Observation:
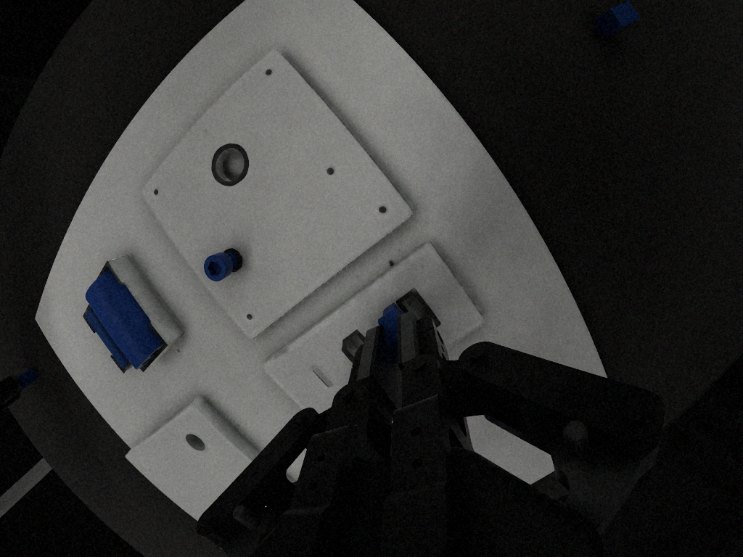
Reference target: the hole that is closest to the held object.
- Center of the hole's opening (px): (418,313)
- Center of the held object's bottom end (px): (400,319)
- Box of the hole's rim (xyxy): [401, 293, 436, 331]
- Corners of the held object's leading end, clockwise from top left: (383,309), (393,302), (416,328), (406,335)
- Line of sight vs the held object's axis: 29.4°
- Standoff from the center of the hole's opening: 3 mm
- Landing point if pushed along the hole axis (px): (400,317)
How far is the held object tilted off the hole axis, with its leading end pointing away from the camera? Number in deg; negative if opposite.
-6.5
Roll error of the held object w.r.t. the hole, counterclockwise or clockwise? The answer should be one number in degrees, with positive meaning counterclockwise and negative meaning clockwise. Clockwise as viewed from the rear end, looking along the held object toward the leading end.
1.3
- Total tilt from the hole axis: 6.6°
